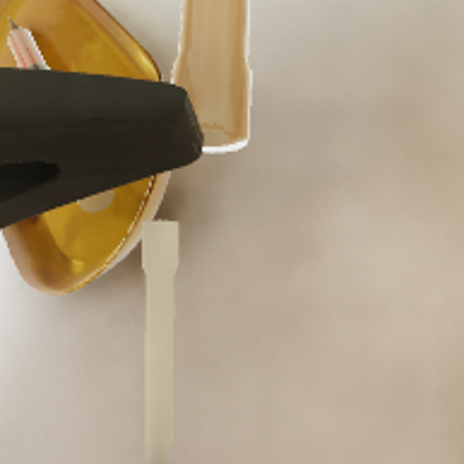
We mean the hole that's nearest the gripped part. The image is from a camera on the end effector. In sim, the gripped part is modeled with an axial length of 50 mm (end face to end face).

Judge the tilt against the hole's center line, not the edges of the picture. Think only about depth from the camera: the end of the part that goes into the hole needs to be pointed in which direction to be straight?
Away from the camera

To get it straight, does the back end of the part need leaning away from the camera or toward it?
Toward the camera

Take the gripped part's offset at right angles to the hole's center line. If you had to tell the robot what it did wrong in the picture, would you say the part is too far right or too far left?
I'd say it's too far left.
